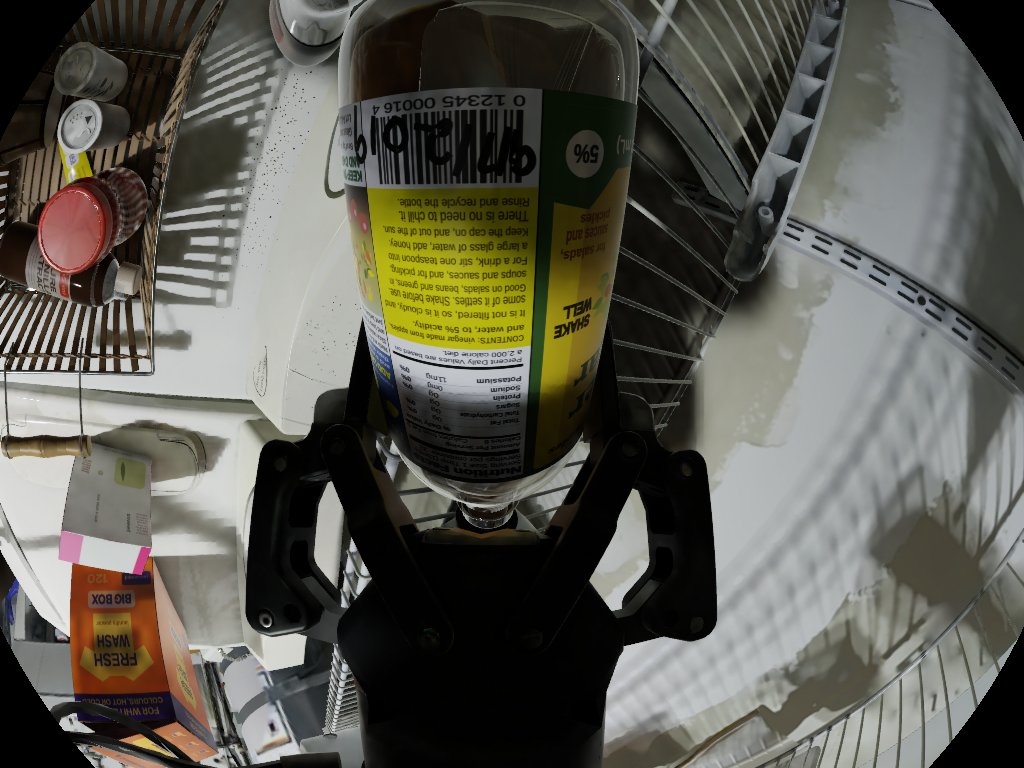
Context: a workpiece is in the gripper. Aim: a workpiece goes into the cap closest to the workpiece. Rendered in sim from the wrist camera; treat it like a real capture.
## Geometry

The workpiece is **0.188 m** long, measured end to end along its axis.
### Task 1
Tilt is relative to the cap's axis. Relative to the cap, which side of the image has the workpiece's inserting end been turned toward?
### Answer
Right

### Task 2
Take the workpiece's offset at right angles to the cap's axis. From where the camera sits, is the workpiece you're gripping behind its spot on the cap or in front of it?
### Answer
Behind

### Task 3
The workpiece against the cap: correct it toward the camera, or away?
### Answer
toward the camera

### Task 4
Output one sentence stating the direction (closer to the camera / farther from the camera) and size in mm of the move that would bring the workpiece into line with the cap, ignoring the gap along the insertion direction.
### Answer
Move it 2.1 mm closer to the camera.

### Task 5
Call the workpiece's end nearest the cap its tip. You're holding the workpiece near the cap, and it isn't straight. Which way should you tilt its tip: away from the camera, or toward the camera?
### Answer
toward
